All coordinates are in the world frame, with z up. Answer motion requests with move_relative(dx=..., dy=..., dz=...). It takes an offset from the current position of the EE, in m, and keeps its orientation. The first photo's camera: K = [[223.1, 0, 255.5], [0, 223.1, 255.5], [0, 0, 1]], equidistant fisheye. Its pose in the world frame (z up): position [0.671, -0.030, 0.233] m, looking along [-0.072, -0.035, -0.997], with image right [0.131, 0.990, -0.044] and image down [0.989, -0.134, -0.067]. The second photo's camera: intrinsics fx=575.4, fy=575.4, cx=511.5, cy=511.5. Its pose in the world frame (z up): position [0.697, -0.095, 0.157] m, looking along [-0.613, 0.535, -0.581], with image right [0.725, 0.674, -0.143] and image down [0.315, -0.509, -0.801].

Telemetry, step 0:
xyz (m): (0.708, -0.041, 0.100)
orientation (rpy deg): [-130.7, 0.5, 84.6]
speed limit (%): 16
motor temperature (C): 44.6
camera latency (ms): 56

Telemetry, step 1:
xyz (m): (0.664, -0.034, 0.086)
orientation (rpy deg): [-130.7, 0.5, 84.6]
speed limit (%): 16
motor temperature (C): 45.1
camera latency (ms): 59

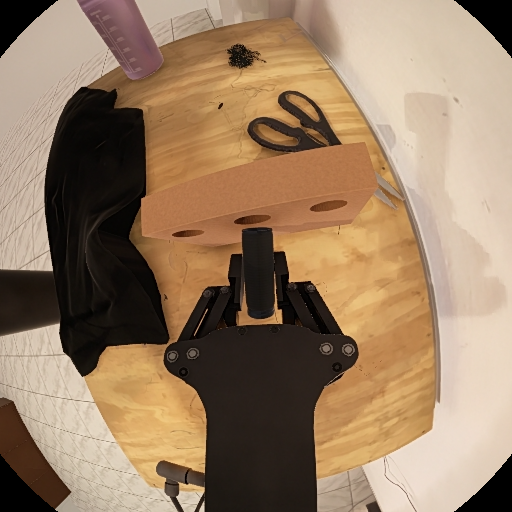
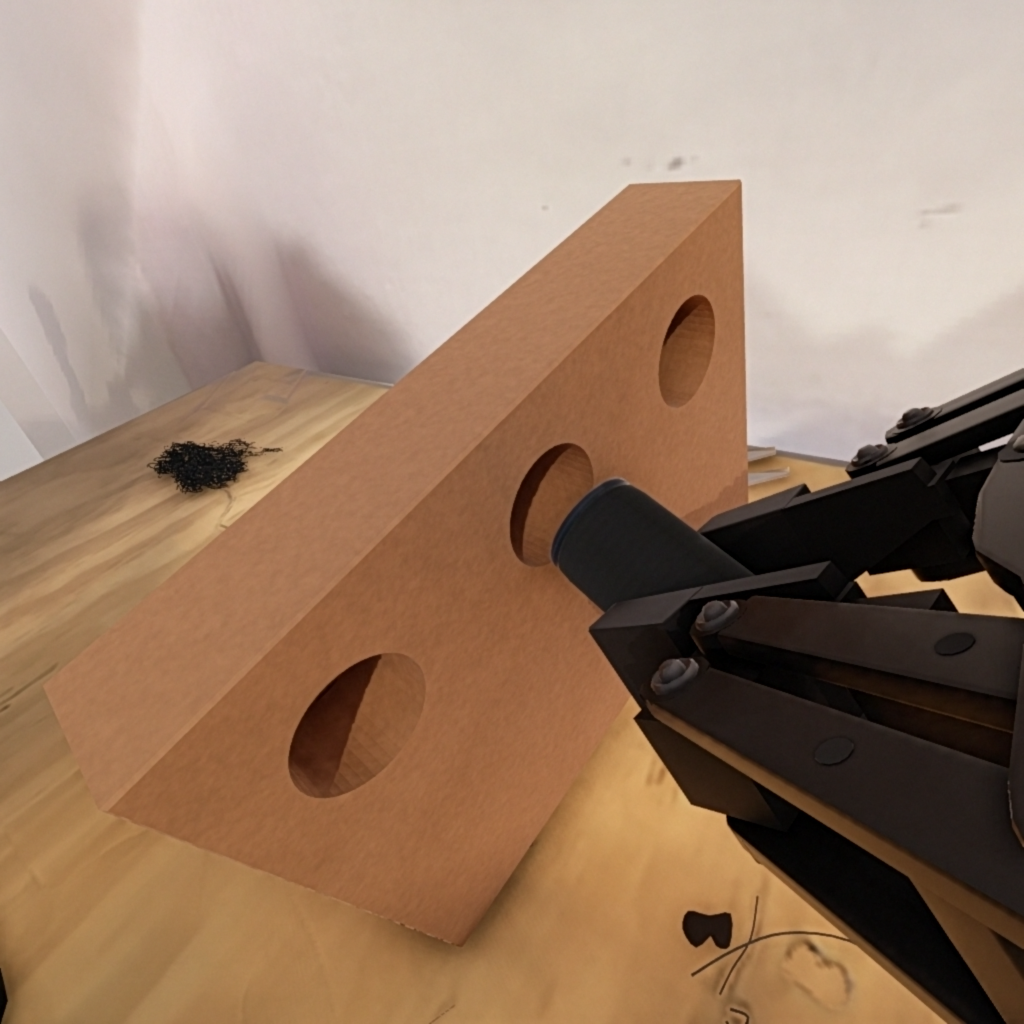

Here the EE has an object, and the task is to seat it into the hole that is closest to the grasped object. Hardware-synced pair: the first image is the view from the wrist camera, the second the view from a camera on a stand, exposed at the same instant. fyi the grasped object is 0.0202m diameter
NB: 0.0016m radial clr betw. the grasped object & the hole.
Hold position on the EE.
move_relative(dx=0.000, dy=0.000, dz=0.000)
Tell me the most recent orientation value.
[-130.7, 0.5, 84.6]
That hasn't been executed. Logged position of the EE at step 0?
(0.708, -0.041, 0.100)
